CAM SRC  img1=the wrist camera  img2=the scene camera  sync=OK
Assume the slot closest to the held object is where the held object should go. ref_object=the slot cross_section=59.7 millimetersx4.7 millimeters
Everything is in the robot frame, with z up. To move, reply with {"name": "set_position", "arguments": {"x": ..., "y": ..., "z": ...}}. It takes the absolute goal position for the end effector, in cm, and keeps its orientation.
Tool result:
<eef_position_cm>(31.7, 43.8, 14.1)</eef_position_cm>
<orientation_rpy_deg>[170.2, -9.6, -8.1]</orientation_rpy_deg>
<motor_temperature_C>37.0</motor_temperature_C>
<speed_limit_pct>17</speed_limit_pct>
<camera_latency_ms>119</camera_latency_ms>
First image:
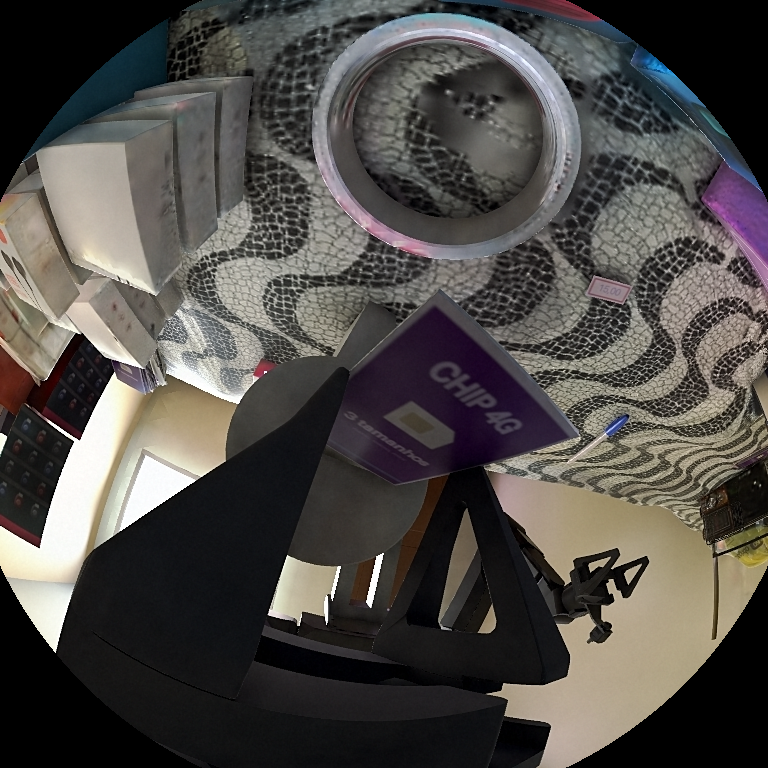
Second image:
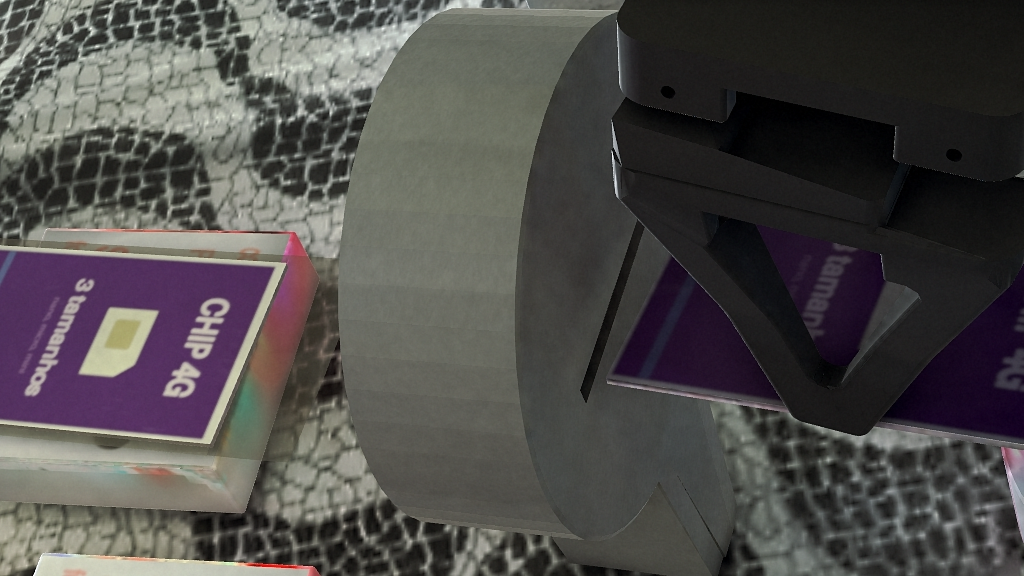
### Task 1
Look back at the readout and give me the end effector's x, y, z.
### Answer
(31.7, 43.8, 14.1)
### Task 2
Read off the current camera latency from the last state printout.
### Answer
119 ms
